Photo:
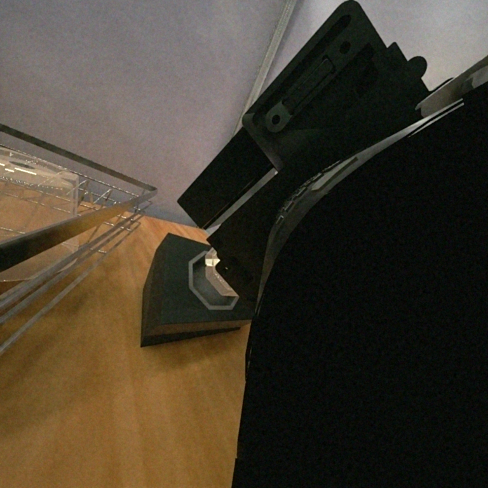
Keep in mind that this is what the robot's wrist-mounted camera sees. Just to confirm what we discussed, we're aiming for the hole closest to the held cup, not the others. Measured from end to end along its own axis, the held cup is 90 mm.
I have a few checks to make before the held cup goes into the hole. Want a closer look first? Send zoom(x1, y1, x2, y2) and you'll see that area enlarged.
zoom(160, 240, 270, 350)
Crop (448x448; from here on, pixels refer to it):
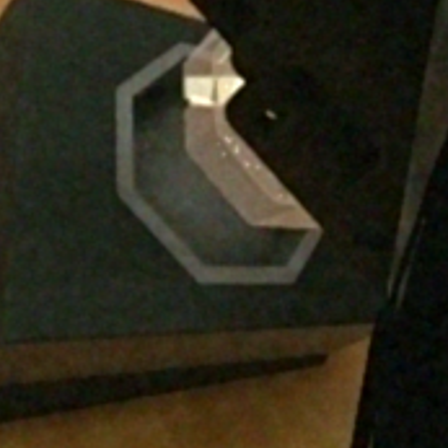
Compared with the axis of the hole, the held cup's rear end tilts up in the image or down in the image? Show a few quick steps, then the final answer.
Leading end at (276, 122)
10 mm back along its center line: (296, 109)
If it were straight, that would be at (297, 107)
The difference has a component of 1.7 px down in the image
At about 3.41 px/mm, that's 1.7 / 3.41 = 0.5 mm
Its rear end leans asin(0.5 / 10) = 3° that way, so its leading end points up in the image
So: Down
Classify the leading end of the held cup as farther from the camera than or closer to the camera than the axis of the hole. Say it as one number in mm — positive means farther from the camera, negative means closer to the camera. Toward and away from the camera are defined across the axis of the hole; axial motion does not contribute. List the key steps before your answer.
Leading end at (276, 122), hole at (233, 156)
Gap along the axis ≈ 17.6 mm
Pushed straight in, it lands at (242, 148)
Its miss has a component of 12.0 px farther from the camera
Scale that way ≈ 2.36 px/mm
Offset = 12.0 / 2.36 = 5.1 mm
So: 5.1
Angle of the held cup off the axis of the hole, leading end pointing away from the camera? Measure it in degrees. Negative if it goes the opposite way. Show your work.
If it were straight, the held cup would be seen about 48° from end-on
It's seen about 44° from end-on
Its rear end leans 48 - 44 = 4° closer to the camera, so its leading end points farther from the camera
So: 4
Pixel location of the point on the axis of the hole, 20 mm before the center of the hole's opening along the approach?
(272, 126)
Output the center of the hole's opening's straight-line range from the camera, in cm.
20.6 cm
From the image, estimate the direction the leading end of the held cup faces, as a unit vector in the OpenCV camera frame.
[-0.65, 0.48, 0.59]
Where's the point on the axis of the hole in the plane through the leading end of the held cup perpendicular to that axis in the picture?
(267, 130)
